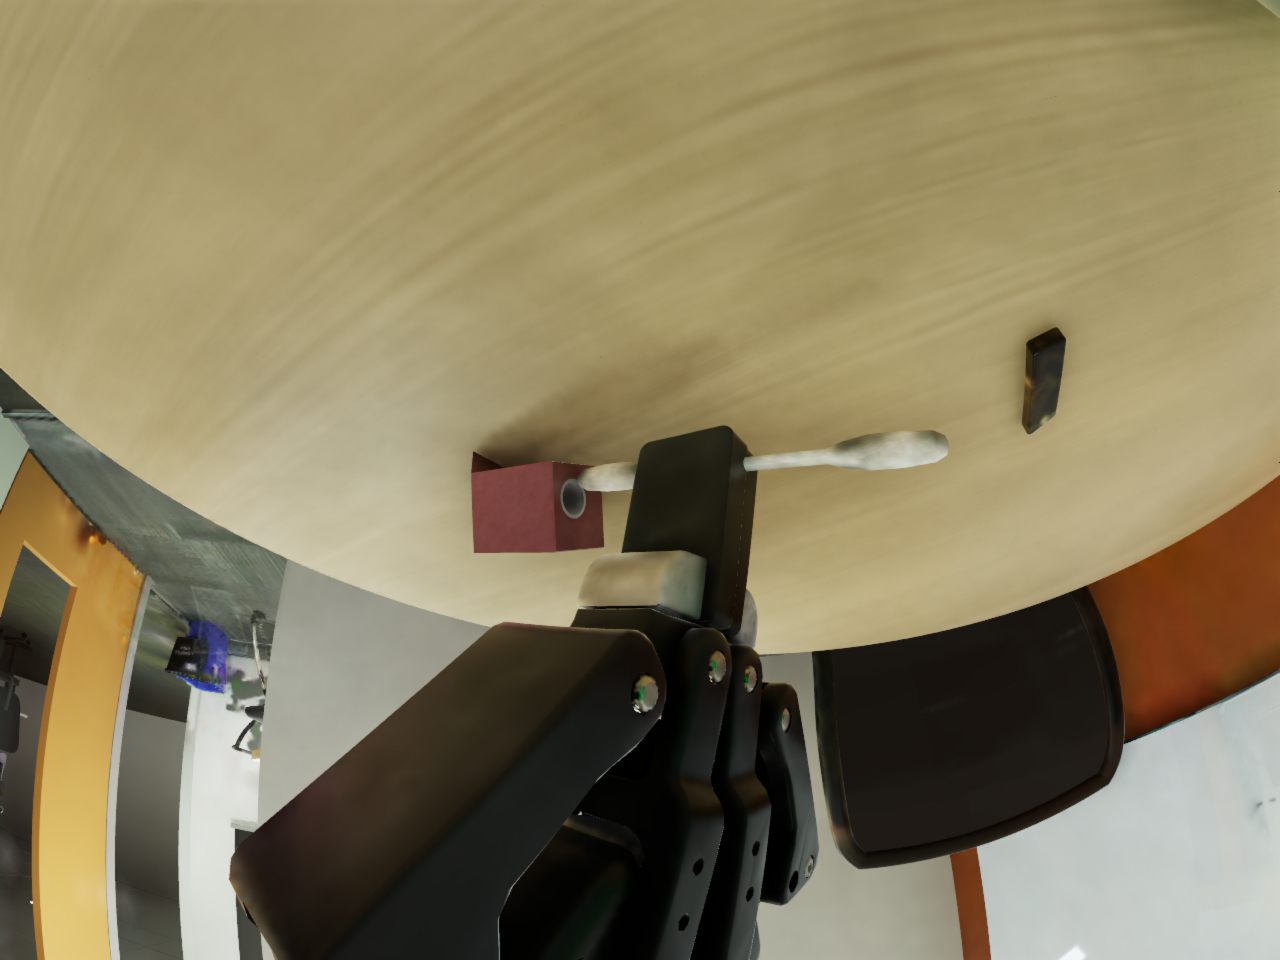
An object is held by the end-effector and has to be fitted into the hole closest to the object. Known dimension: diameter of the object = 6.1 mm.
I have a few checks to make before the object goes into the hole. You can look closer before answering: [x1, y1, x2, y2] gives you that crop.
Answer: [540, 420, 660, 540]
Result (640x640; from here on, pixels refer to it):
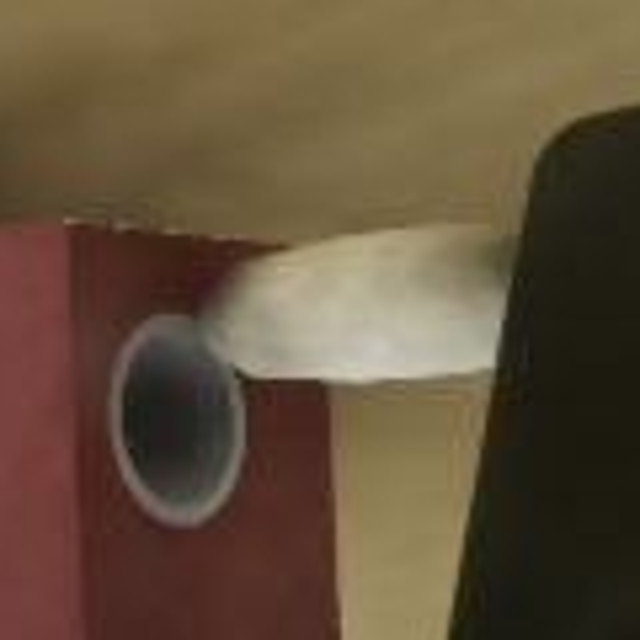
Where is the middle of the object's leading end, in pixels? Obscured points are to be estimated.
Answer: (216, 321)
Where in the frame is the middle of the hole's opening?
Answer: (178, 419)
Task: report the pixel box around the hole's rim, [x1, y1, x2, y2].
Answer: [120, 330, 234, 507]
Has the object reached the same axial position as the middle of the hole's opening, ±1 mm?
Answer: Yes
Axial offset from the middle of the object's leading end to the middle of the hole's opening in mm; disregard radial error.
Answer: 0.7 mm
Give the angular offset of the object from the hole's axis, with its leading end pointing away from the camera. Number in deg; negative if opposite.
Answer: +6
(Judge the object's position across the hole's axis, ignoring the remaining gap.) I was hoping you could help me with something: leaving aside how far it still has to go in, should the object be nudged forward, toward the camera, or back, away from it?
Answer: forward
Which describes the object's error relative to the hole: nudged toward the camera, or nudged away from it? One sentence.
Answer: It's nudged away from the camera.
